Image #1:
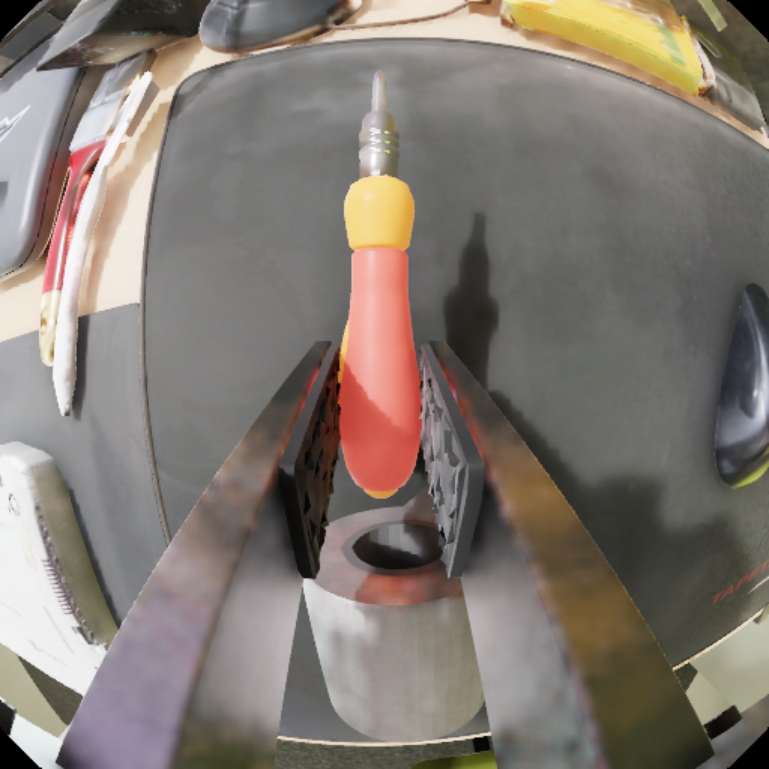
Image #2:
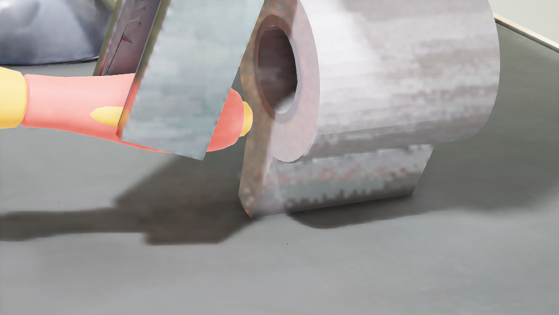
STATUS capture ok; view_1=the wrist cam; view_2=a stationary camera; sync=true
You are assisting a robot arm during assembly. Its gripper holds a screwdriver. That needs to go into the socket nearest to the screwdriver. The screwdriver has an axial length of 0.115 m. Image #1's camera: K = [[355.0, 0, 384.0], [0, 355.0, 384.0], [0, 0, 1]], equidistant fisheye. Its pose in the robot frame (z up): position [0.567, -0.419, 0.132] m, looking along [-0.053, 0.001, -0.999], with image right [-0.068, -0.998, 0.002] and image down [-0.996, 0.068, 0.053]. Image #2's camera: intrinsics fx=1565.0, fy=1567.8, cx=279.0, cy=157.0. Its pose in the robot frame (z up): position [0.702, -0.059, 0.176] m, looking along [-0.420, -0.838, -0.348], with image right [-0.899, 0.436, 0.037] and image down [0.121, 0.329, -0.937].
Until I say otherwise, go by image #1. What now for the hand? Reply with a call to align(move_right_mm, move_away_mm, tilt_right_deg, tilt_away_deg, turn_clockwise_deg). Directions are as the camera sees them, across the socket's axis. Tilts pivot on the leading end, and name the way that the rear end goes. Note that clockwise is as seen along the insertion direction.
align(4.1, -11.7, -3, 10, 0)
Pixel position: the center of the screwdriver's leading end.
(381, 494)
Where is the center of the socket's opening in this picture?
(400, 544)
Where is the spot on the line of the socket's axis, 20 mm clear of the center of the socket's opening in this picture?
(395, 469)
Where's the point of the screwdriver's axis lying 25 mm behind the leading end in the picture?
(380, 407)
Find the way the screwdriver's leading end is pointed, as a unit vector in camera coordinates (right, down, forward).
[0.00, 0.97, 0.23]
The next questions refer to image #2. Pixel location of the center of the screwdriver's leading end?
(250, 119)
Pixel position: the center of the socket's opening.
(277, 69)
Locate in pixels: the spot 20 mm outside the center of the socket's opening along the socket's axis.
(209, 77)
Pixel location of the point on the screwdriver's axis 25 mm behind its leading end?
(162, 112)
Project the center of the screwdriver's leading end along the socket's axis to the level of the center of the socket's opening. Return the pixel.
(282, 115)
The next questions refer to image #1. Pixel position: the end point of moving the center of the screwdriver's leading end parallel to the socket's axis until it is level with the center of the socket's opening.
(383, 525)
